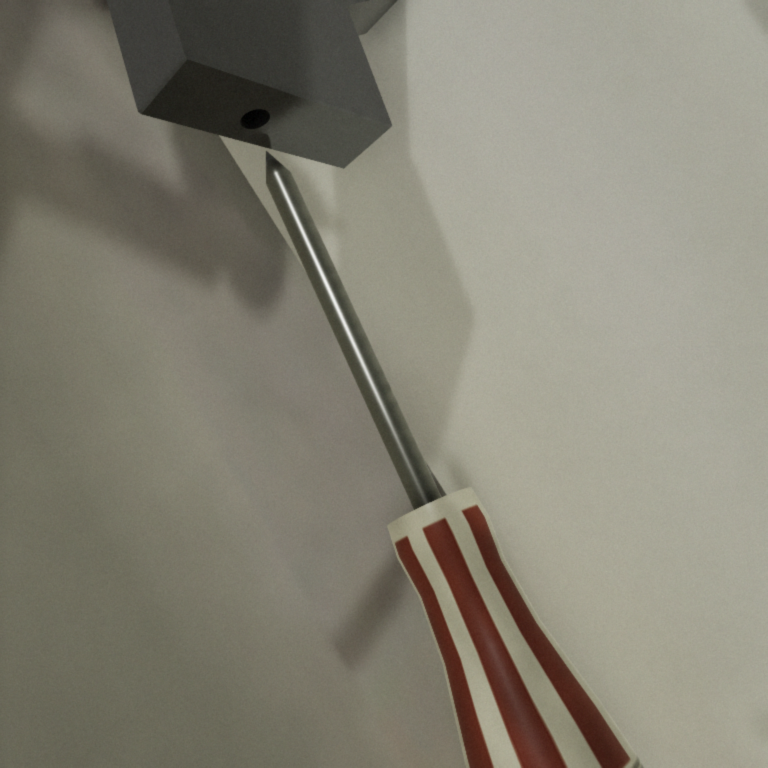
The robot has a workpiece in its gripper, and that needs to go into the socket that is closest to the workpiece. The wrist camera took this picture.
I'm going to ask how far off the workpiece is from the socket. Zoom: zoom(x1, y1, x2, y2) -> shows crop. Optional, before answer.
zoom(160, 70, 360, 270)
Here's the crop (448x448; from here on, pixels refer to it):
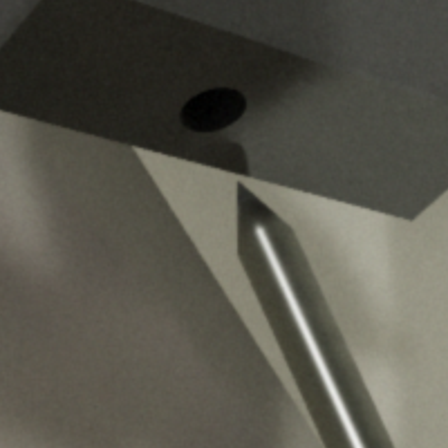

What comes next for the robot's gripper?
Tilt the workpiece's back end 6° left and 4° closer to the camera, pivoting on its leading end. Then slide it straight in.

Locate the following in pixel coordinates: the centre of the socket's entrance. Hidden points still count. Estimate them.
(213,110)

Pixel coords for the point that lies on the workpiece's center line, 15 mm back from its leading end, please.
(300,319)

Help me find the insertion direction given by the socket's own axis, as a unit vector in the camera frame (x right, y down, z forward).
[-0.31, -0.90, 0.29]

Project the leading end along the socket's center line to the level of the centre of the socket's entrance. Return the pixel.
(214,111)

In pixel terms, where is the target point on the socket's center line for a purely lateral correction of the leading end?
(235,178)

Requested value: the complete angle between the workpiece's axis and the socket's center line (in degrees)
7
